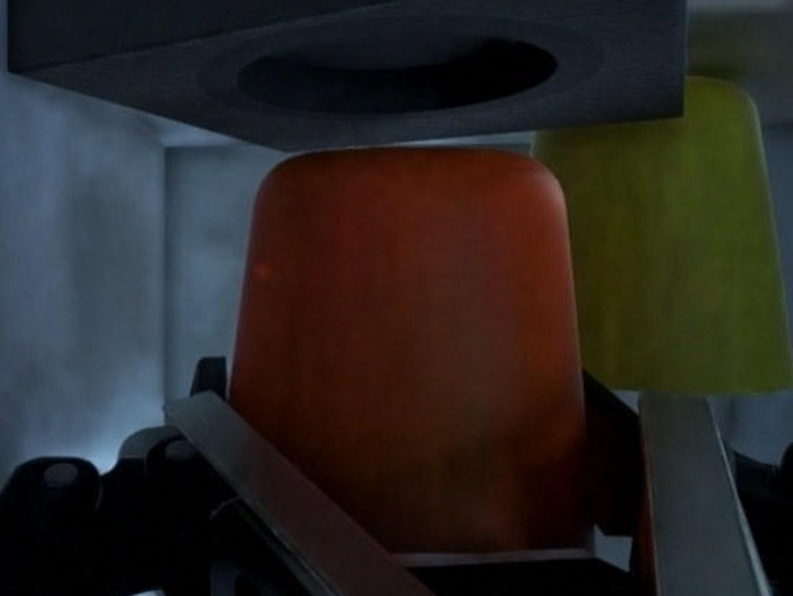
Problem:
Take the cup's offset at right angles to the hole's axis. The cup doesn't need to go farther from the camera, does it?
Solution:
No, it doesn't.

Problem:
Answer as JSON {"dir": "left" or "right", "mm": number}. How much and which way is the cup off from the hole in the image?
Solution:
{"dir": "right", "mm": 2.8}

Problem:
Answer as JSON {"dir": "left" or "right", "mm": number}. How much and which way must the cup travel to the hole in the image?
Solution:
{"dir": "left", "mm": 2.8}

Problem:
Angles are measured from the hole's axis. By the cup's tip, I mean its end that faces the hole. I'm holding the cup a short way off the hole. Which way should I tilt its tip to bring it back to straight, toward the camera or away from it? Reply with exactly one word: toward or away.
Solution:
away
